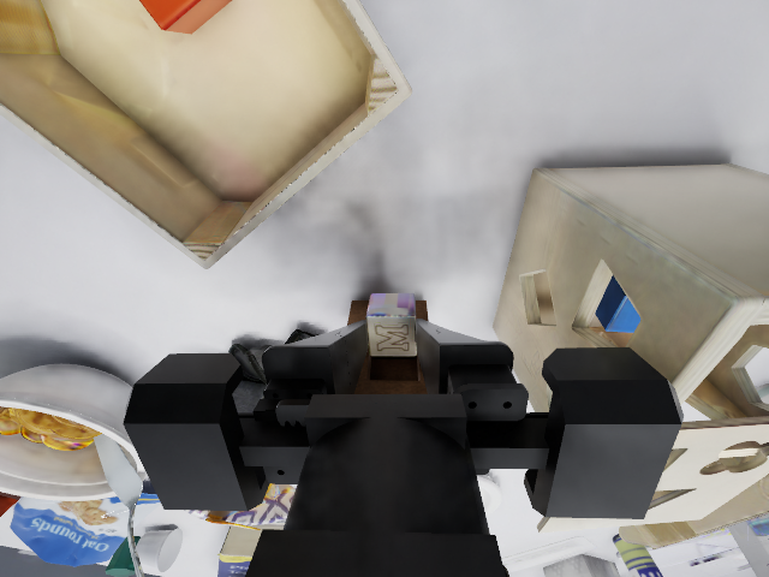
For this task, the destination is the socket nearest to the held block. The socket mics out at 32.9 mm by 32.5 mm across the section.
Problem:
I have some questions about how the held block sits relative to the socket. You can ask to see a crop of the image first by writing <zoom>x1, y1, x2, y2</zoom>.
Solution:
<zoom>340, 280, 480, 420</zoom>
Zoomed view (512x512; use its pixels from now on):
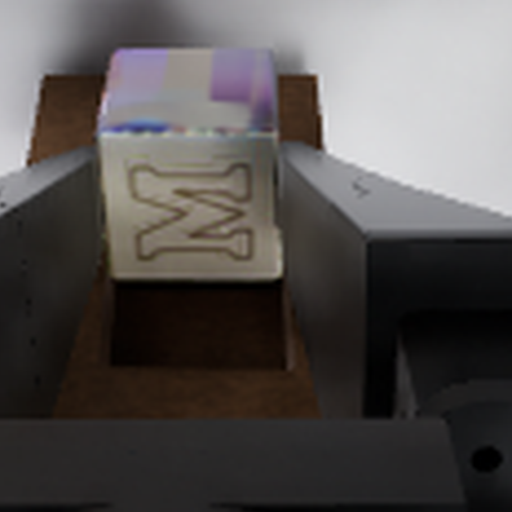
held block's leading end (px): (196, 230)
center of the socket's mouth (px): (196, 294)
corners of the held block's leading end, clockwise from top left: (123, 184), (277, 183), (281, 282), (107, 282)
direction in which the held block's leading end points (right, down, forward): [0.05, 0.89, 0.46]
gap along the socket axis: 5 mm
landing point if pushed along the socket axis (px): (197, 251)
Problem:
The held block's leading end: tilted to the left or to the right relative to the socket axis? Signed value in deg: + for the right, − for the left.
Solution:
2
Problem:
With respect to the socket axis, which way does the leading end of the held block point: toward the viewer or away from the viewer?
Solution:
toward
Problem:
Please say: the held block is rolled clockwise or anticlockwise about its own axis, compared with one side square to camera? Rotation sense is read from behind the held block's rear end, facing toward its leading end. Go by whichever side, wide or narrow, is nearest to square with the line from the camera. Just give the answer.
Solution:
clockwise
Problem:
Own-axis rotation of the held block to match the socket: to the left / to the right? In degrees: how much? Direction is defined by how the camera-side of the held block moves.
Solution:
right, 1°
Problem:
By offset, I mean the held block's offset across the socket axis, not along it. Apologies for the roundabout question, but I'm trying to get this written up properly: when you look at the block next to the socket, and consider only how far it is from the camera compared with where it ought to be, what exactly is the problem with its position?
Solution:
It's too far from the camera
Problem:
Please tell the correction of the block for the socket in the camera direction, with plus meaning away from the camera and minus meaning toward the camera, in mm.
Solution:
-10 mm
